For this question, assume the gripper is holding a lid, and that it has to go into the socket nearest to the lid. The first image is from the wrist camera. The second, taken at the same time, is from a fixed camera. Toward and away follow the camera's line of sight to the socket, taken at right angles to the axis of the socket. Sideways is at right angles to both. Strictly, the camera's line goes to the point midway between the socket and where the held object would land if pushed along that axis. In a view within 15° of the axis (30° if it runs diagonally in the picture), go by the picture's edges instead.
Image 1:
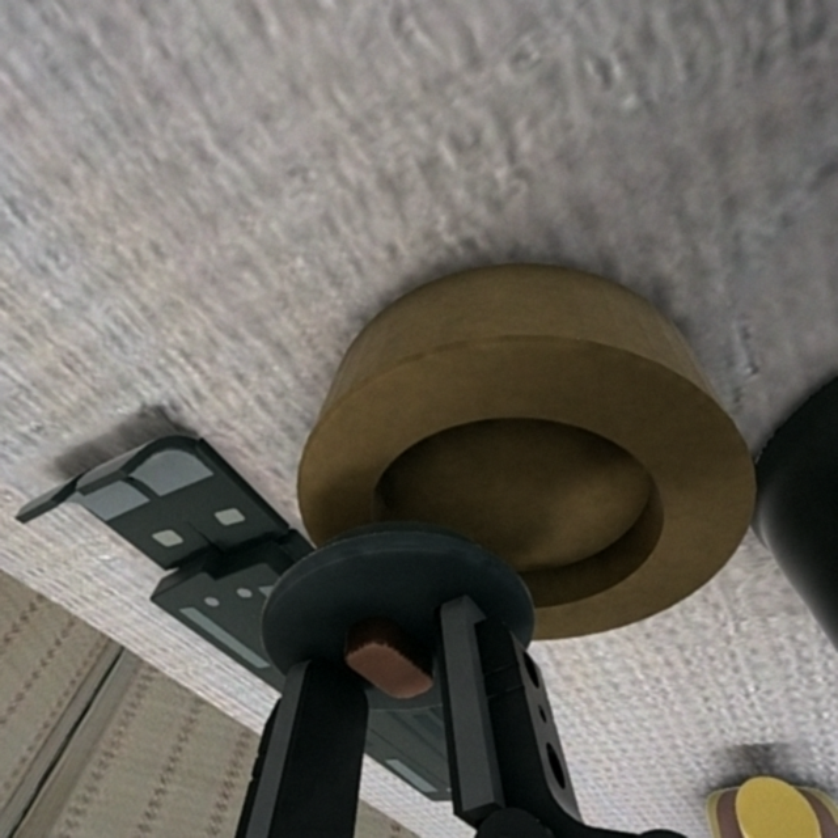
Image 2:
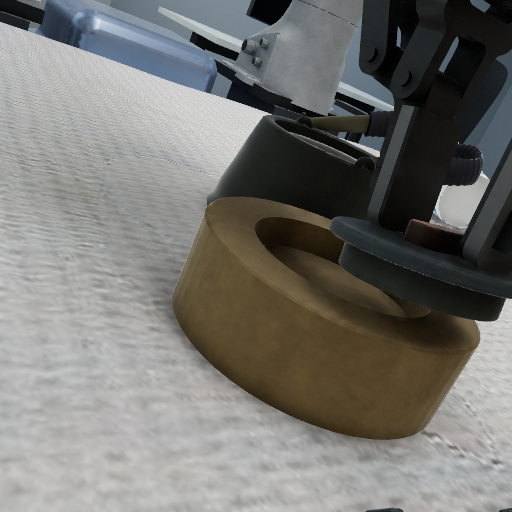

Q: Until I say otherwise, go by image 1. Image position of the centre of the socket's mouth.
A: (511, 529)
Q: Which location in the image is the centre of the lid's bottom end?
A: (398, 593)
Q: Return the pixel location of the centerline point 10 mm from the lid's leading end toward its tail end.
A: (399, 629)
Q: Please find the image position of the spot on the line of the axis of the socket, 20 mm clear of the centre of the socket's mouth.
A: (513, 607)
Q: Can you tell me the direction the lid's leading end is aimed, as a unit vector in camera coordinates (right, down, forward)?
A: [-0.05, -0.55, 0.83]
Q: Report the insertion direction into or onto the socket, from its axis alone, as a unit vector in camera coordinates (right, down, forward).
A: [0.11, -0.62, 0.78]
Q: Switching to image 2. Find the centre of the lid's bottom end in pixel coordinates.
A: (415, 288)
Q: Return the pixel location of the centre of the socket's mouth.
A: (343, 262)
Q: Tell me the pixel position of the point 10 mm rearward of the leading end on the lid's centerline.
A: (427, 257)
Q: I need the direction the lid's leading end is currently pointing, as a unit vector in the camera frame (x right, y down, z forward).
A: [-0.29, 0.93, 0.20]
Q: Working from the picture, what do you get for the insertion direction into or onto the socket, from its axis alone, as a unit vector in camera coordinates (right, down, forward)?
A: [-0.38, 0.86, 0.34]
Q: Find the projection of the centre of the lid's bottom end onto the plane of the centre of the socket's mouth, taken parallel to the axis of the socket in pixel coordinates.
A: (401, 312)
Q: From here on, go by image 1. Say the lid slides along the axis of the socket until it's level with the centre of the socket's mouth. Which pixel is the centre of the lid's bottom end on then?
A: (403, 562)
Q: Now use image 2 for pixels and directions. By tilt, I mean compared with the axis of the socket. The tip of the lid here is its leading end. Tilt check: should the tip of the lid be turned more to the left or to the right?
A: left
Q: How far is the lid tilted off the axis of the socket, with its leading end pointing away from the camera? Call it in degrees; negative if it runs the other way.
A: -7.0
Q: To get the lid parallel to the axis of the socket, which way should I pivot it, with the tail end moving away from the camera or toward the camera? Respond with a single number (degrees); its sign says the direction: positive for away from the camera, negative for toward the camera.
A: -7.0
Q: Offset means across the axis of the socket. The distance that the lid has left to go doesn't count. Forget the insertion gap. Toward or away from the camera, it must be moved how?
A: Away from the camera
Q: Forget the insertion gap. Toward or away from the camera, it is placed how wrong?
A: Too much toward the camera
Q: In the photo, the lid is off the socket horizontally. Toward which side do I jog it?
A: The left side
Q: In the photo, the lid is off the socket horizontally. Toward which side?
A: The right side
